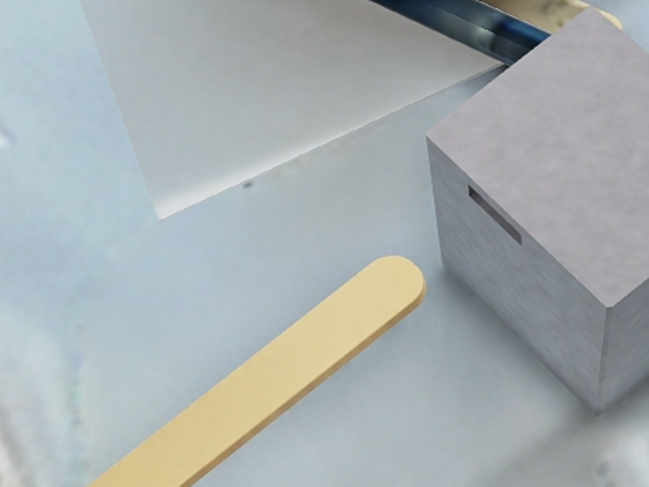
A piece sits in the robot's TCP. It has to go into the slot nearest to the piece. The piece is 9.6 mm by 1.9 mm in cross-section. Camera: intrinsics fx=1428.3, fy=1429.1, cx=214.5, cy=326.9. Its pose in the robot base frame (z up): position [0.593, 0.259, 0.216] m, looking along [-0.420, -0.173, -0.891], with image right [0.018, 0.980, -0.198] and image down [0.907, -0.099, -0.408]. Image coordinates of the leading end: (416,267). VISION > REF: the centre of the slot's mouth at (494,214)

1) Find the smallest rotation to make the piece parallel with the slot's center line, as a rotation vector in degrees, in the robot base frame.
[-1, -1, 0]
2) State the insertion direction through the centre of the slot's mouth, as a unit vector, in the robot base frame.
[-0.58, 0.81, 0.00]
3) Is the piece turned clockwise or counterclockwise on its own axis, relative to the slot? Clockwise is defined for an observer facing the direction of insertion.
Counterclockwise
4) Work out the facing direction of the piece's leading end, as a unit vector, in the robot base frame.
[-0.58, 0.82, 0.02]
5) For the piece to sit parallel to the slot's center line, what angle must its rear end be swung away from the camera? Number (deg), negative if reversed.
-1
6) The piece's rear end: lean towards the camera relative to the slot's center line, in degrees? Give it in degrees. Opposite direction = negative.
-1
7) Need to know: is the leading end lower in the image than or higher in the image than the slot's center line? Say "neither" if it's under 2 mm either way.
neither
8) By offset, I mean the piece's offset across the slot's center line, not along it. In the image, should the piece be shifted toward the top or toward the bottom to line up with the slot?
Toward the bottom
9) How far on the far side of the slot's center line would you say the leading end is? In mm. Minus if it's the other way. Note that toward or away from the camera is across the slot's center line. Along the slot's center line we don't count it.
-3.3
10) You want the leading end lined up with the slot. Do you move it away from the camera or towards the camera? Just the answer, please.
Away
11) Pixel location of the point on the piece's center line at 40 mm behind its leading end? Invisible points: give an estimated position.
(185,449)
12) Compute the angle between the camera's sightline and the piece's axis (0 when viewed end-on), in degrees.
77°
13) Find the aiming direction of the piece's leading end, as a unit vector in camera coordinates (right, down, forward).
[0.79, -0.61, 0.08]
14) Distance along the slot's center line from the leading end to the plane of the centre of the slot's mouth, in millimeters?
14.3 mm
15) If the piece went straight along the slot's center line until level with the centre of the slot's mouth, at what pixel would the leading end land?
(496,204)
